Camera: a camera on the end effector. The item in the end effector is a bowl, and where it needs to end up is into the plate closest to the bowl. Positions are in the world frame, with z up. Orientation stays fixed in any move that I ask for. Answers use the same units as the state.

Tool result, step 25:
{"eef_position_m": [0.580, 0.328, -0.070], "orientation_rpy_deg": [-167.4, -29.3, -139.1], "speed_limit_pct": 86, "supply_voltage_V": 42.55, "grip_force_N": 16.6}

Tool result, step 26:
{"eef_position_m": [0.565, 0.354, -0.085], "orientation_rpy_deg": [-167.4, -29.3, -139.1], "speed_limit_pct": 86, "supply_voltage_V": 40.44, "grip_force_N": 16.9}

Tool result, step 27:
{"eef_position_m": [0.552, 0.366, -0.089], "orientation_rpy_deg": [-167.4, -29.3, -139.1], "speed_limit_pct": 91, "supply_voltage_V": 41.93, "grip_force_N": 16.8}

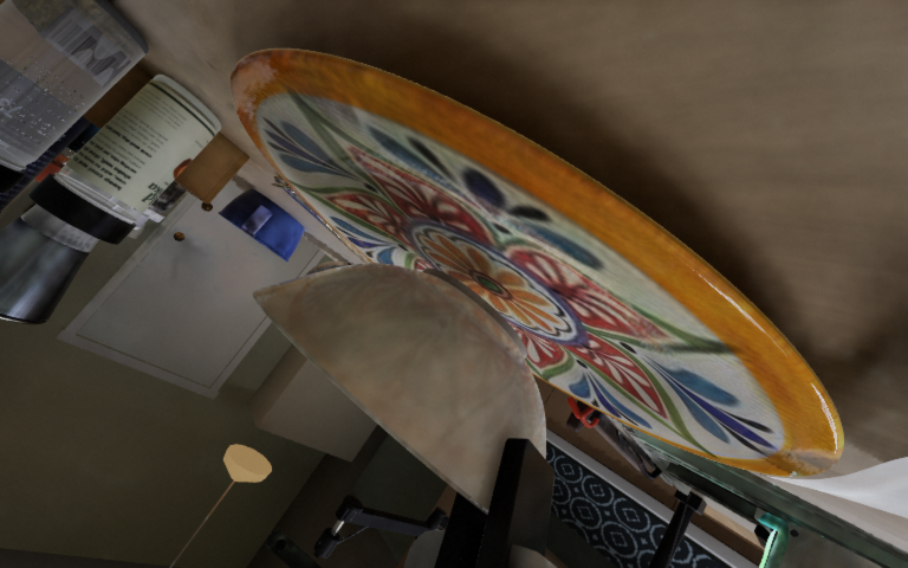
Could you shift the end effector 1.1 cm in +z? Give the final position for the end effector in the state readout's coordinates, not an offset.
[0.552, 0.366, -0.078]

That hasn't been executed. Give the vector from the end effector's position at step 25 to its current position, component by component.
[-0.028, 0.038, -0.019]
